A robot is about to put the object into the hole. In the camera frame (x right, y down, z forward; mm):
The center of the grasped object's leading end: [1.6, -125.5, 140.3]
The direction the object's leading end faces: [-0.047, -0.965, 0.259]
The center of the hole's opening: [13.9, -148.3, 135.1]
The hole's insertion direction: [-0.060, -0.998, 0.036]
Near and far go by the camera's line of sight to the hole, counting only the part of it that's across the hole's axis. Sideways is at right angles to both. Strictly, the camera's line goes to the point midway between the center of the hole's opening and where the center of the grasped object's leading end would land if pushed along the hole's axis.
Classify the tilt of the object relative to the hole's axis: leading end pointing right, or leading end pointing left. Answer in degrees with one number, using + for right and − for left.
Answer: -1

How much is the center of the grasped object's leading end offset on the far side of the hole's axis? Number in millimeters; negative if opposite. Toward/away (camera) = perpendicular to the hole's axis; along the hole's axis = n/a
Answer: 4.3

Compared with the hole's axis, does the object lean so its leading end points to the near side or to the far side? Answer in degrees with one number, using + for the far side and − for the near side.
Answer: 13

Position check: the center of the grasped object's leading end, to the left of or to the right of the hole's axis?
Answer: left
